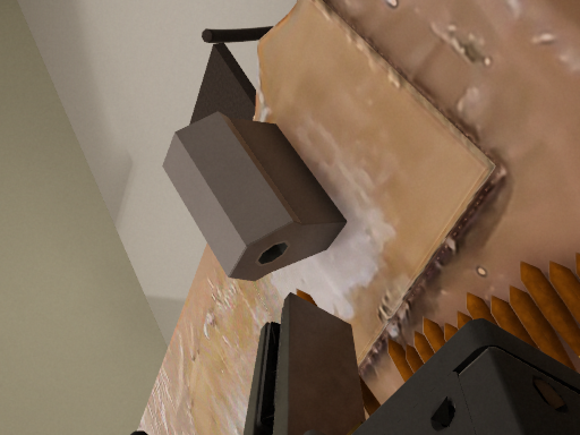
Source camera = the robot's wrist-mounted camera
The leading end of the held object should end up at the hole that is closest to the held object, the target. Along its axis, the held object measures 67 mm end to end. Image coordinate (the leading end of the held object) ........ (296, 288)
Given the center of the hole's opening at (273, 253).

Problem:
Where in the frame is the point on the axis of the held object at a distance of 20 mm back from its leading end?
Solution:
(326, 335)
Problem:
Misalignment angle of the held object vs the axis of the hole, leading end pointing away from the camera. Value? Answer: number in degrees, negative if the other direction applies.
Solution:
-6
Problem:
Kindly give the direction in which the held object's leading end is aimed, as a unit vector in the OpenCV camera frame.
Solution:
[-0.53, -0.79, 0.32]
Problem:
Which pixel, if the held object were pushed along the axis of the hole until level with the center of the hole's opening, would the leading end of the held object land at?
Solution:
(275, 256)
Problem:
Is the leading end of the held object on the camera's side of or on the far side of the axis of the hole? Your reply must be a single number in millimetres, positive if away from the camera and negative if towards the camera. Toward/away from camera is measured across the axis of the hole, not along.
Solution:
3
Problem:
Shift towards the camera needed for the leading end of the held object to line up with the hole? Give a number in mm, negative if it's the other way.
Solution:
3
